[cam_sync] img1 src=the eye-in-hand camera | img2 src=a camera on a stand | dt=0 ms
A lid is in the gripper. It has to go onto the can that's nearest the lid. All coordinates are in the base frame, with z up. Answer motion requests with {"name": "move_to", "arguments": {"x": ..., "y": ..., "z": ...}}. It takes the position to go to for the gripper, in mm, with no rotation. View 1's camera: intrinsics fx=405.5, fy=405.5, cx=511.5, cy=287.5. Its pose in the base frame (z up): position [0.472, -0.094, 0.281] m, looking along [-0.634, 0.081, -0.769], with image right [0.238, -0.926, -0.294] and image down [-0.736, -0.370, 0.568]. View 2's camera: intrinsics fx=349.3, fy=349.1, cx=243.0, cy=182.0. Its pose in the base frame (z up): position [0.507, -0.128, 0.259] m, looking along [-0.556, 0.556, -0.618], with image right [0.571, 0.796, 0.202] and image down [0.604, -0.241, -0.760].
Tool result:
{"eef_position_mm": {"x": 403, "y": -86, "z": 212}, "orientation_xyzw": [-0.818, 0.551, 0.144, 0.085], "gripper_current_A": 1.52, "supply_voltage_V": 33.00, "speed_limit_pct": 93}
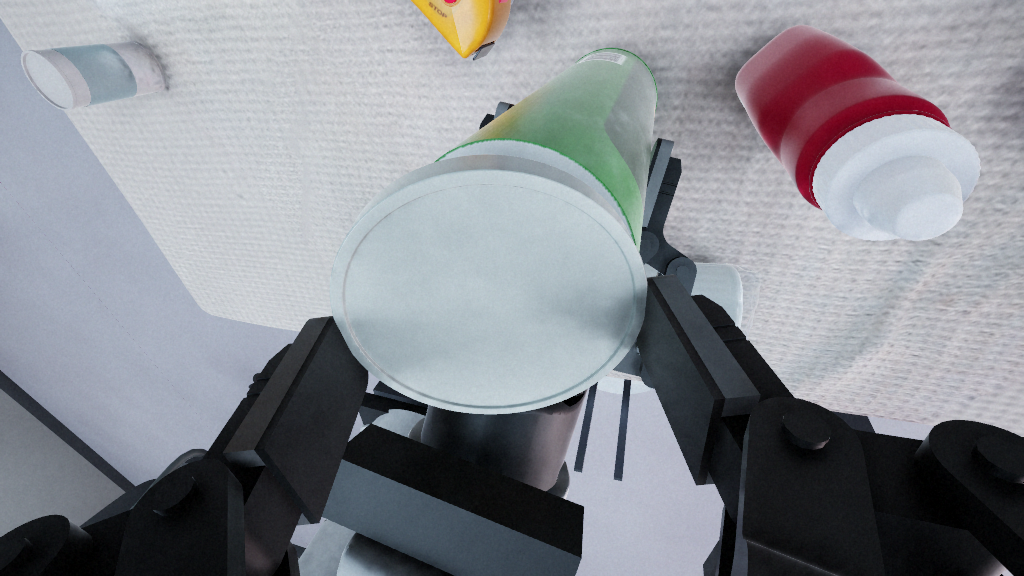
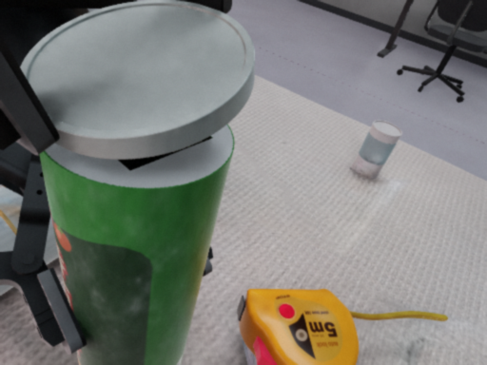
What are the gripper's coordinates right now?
{"x": 403, "y": -86, "z": 212}
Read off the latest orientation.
[-0.818, 0.551, 0.144, 0.085]
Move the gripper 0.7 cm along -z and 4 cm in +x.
{"name": "move_to", "arguments": {"x": 443, "y": -86, "z": 205}}
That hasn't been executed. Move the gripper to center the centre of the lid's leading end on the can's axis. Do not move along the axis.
{"name": "move_to", "arguments": {"x": 402, "y": -86, "z": 212}}
